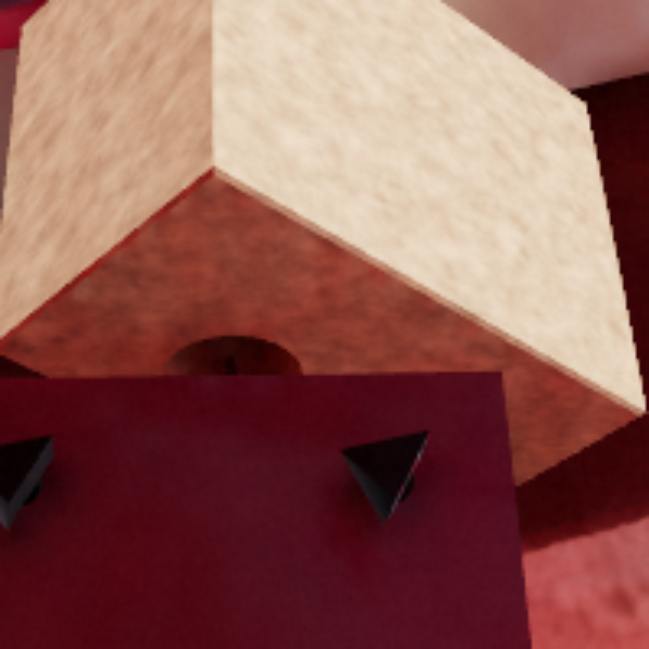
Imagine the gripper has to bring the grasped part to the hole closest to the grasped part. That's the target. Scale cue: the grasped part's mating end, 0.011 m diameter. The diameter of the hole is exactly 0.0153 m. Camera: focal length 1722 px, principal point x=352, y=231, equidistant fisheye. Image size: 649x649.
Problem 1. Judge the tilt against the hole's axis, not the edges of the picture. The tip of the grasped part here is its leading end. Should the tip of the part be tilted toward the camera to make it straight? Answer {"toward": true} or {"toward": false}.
{"toward": false}
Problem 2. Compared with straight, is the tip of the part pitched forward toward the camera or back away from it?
The tip is pitched forward toward the camera.
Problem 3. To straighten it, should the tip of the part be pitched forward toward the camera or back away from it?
The tip should be pitched back away from the camera.
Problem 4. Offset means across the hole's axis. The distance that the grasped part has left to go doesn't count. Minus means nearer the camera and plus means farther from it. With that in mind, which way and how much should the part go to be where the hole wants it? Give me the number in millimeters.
+6.0 mm
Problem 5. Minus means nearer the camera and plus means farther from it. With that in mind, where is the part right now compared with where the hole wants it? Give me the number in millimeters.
-6.0 mm
